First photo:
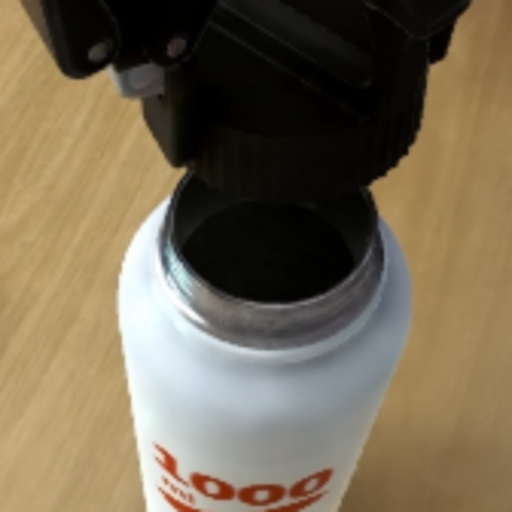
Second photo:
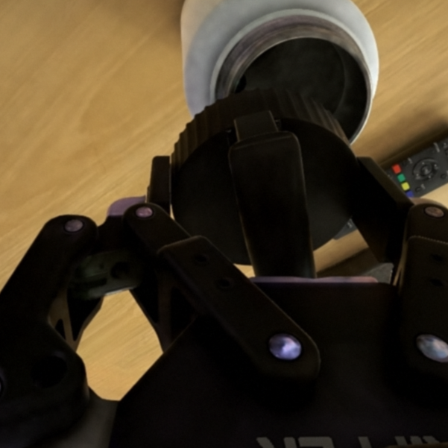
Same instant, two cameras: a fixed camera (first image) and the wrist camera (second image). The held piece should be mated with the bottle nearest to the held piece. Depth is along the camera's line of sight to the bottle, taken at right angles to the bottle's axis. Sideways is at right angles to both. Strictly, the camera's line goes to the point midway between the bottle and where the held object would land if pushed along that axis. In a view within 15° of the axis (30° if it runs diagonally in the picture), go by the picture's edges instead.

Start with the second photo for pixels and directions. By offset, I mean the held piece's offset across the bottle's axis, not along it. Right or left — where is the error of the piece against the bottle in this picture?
Left

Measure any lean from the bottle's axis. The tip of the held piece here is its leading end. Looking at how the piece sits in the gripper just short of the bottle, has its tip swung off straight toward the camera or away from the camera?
Its tip has swung 8° toward the camera.

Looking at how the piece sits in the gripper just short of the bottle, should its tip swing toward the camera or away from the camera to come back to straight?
Its tip should swing 8° away from the camera.

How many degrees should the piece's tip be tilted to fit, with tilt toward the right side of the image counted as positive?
-5°

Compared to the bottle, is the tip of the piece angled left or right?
Right.

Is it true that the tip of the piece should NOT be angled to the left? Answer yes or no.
no

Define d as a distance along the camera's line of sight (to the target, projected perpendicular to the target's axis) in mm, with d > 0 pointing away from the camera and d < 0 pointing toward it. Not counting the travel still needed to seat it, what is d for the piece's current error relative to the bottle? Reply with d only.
9.3
